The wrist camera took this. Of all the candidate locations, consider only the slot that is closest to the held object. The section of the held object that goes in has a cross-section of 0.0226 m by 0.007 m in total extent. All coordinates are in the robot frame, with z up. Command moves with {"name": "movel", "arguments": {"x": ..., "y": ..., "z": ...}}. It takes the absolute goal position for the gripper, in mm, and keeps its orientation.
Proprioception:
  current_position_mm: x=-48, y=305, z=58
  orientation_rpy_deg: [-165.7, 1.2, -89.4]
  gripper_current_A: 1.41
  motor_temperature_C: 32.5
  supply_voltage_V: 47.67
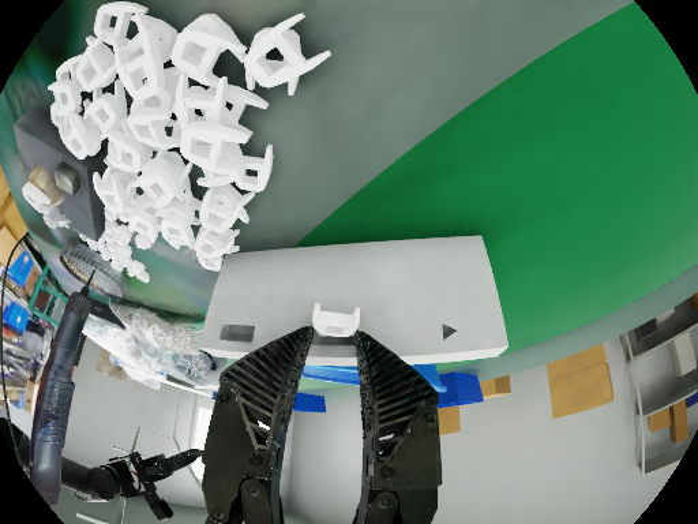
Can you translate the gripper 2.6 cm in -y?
{"name": "movel", "arguments": {"x": -48, "y": 279, "z": 58}}
